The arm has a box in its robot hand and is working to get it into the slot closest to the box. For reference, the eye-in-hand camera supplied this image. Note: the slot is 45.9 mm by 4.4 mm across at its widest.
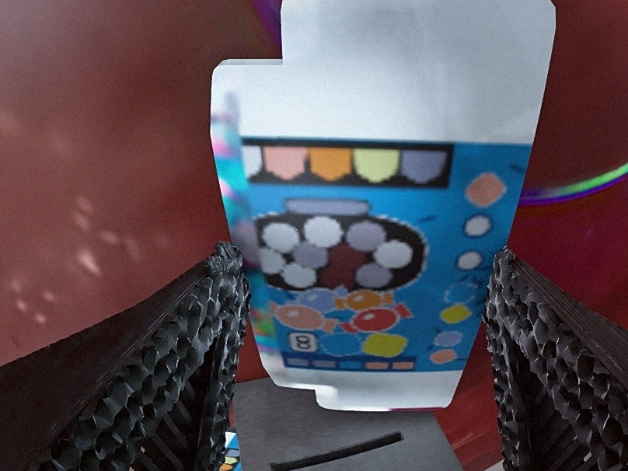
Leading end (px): (383,407)
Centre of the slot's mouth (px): (336,454)
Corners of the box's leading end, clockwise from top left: (324,401), (441,402), (442,409), (324,409)
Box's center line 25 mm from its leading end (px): (388,373)
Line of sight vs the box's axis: 26 deg
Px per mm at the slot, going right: 3.0
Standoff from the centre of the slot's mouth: 5.9 mm
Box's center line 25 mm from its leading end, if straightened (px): (377,368)
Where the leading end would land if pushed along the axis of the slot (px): (385,415)
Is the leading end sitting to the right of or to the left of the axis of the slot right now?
Right
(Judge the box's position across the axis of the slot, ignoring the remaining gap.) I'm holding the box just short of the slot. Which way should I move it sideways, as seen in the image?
Left.
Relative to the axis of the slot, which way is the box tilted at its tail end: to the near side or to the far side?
Near side
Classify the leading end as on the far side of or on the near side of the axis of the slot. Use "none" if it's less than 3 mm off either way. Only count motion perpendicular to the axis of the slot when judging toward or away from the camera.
Far side
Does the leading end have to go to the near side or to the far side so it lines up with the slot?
Near side
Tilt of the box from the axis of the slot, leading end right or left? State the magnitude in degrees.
6 deg left
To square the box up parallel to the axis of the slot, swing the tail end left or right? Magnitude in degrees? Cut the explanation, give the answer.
6 deg left
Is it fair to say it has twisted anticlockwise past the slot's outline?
No
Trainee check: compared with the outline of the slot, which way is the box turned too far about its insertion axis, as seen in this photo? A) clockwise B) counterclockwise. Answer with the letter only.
A
